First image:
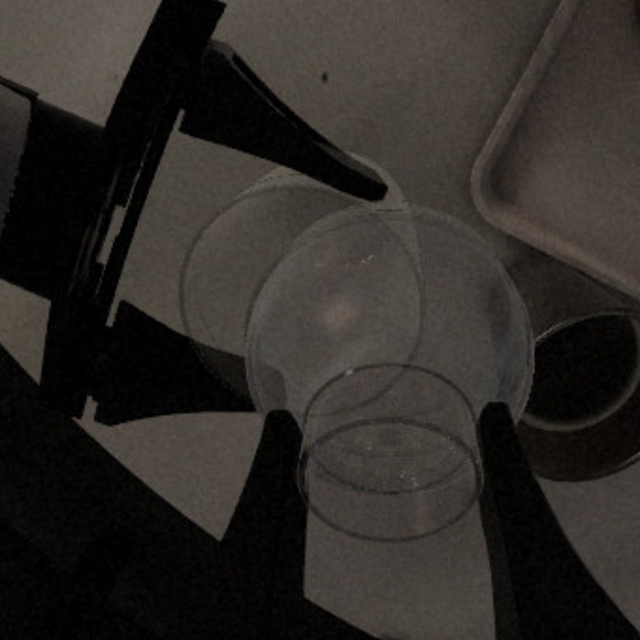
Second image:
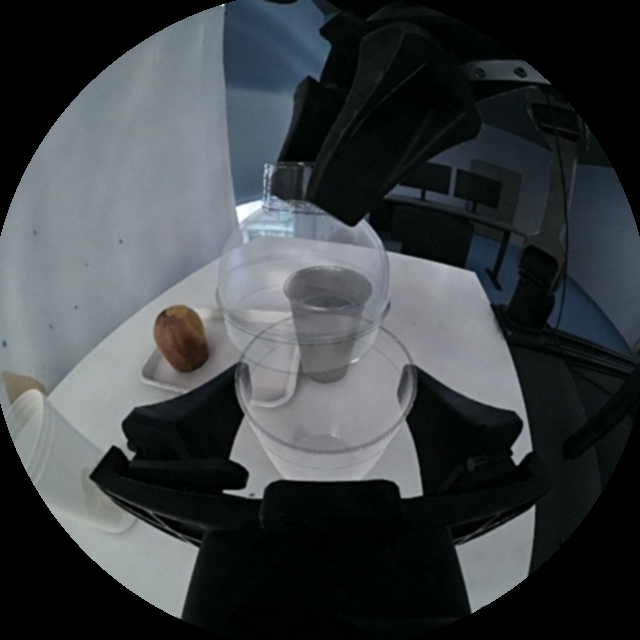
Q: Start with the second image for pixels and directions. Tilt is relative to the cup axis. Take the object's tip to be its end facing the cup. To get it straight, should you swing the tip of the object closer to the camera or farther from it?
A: farther
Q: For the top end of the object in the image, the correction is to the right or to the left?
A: left
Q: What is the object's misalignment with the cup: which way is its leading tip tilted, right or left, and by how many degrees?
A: Left, 5 degrees
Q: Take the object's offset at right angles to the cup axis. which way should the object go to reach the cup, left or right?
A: right
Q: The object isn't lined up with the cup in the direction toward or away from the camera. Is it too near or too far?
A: Too far
